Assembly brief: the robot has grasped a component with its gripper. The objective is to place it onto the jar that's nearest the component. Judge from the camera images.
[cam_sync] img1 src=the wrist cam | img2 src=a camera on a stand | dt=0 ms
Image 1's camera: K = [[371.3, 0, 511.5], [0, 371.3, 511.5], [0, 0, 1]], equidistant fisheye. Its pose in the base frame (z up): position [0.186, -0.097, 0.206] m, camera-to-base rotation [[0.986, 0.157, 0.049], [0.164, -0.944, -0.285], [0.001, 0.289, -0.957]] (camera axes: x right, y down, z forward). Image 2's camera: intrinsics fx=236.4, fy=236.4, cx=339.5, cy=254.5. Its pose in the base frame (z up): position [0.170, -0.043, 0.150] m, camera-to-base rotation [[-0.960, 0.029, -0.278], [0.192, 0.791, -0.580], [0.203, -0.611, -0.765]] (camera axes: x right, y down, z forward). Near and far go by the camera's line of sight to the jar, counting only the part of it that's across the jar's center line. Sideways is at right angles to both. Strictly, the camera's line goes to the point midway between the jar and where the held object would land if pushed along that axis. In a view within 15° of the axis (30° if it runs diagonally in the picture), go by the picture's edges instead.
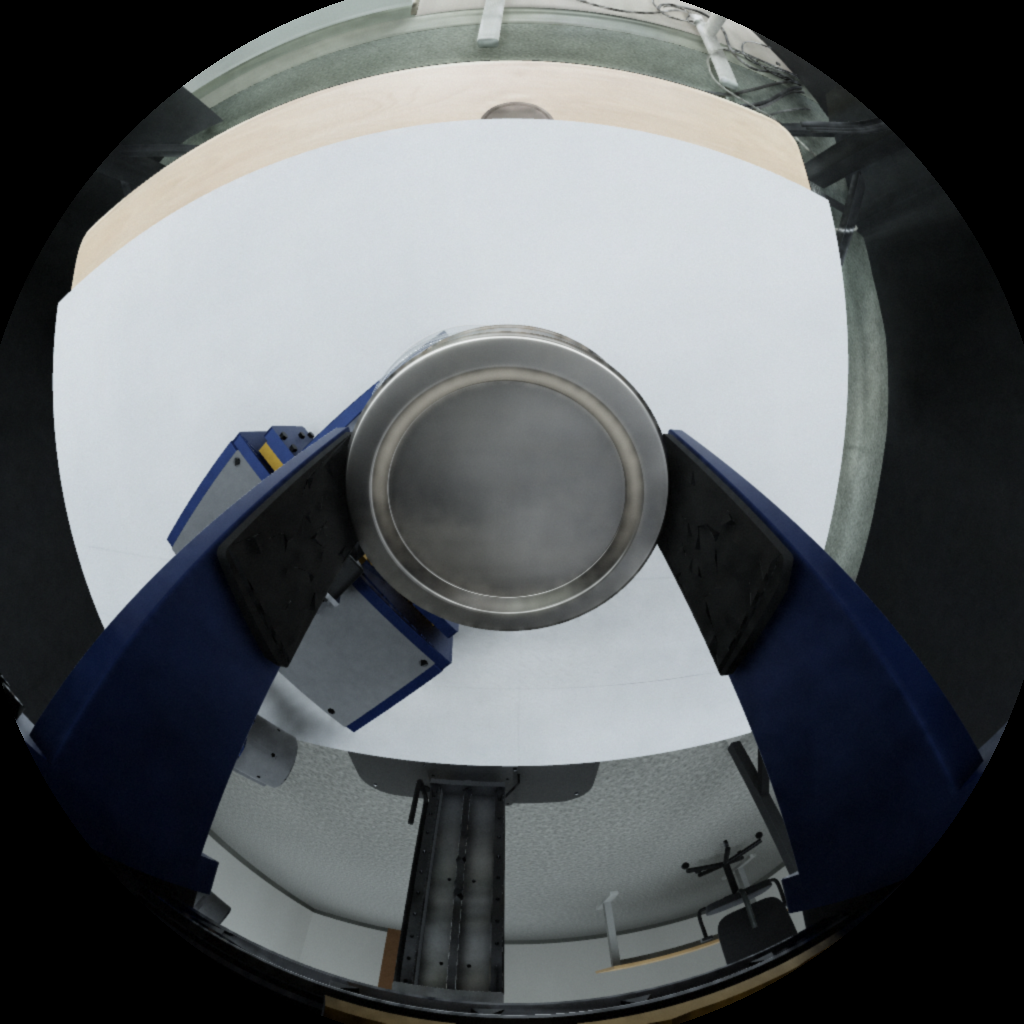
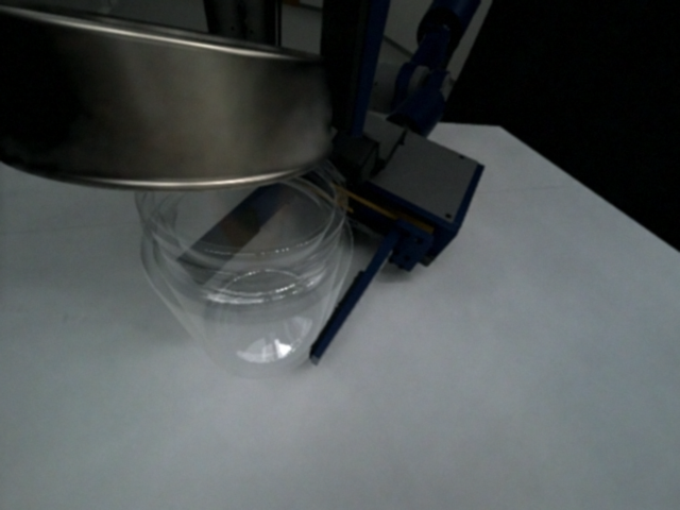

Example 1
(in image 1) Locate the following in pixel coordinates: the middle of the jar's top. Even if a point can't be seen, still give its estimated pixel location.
[463, 438]
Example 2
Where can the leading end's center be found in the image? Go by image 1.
[507, 473]
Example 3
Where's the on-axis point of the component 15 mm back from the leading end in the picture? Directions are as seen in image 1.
[506, 499]
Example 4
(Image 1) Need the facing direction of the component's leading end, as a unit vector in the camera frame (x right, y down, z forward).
[0.01, -0.47, 0.88]
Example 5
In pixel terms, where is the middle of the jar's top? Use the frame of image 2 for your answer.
[254, 178]
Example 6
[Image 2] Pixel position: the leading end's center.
[199, 131]
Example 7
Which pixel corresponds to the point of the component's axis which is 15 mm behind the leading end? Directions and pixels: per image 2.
[184, 61]
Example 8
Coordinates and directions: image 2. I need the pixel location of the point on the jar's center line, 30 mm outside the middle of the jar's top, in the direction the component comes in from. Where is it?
[243, 58]
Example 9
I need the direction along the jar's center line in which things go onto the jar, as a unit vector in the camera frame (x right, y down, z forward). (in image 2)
[-0.20, 0.61, 0.77]
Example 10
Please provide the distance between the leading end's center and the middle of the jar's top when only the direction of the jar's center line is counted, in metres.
0.010 m
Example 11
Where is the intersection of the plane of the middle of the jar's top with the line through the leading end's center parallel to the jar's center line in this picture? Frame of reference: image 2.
[208, 164]
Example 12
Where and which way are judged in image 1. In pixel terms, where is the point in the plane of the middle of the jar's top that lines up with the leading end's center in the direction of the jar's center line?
[508, 466]
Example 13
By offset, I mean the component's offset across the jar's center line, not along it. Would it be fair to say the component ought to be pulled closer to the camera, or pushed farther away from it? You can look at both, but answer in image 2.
pulled
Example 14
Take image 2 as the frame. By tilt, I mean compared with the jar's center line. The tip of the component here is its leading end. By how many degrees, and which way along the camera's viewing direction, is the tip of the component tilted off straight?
11° toward the camera
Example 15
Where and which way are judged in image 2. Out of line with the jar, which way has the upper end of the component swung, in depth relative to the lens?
Away from the lens
